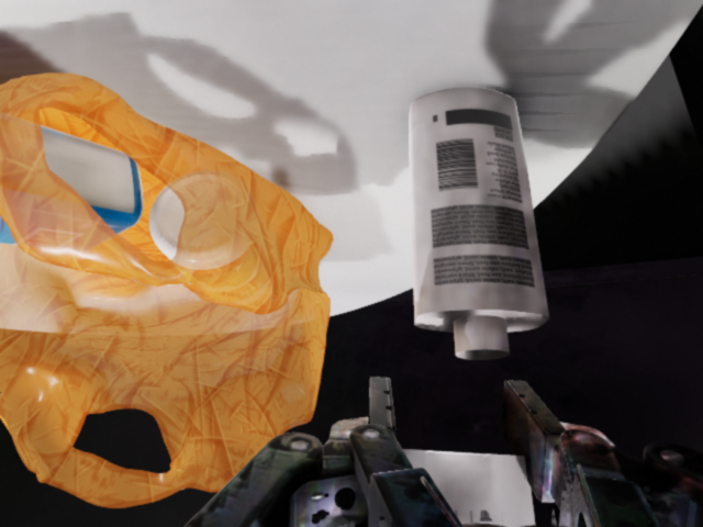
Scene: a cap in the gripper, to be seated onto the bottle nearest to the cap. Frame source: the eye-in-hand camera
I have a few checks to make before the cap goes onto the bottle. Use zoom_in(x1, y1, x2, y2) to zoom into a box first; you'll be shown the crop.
zoom_in(360, 257, 630, 527)
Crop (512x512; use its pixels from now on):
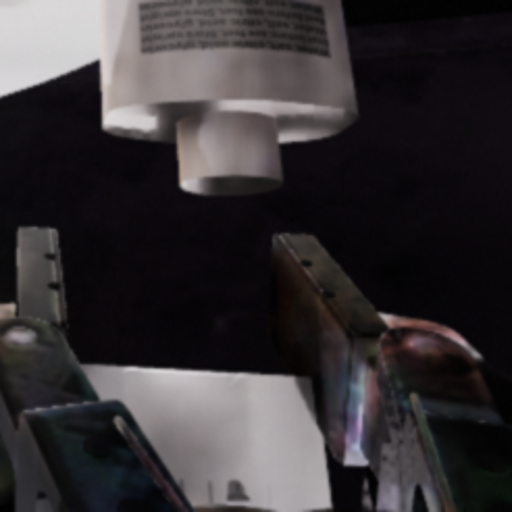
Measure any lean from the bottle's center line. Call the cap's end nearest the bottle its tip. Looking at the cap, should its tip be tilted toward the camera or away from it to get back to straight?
toward
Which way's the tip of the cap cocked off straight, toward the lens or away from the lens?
Away
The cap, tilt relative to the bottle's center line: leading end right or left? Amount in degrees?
0.9 degrees right
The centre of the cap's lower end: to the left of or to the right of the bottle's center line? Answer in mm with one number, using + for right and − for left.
-12.1
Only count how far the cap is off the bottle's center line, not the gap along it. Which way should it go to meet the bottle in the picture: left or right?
Right
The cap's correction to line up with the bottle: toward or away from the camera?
Toward
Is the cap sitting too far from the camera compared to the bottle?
Yes
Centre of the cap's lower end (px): [174, 371]
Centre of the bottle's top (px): [231, 186]
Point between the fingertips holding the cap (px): [159, 276]
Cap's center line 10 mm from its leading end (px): [177, 435]
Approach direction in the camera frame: [0.03, -0.92, 0.40]
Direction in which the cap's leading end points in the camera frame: [0.05, -0.91, 0.42]
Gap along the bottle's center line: 31.3 mm
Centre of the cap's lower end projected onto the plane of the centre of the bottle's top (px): [164, 191]
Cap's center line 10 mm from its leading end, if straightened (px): [178, 435]
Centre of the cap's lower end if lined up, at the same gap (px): [247, 373]
